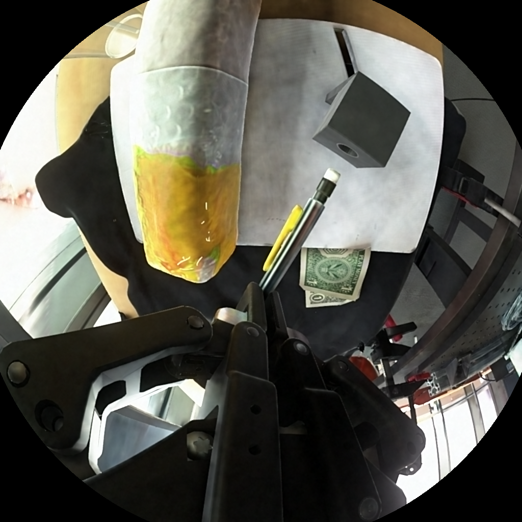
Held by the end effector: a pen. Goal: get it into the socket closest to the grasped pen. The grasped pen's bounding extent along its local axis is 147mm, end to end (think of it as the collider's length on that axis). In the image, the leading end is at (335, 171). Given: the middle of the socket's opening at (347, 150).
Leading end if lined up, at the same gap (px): (335, 172)
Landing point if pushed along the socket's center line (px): (347, 149)
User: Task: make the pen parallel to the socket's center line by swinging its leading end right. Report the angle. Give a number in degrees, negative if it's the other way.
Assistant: 0
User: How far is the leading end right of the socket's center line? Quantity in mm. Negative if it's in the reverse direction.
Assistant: -0.4
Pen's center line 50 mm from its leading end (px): (281, 262)
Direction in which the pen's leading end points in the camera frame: [0.45, -0.81, -0.38]
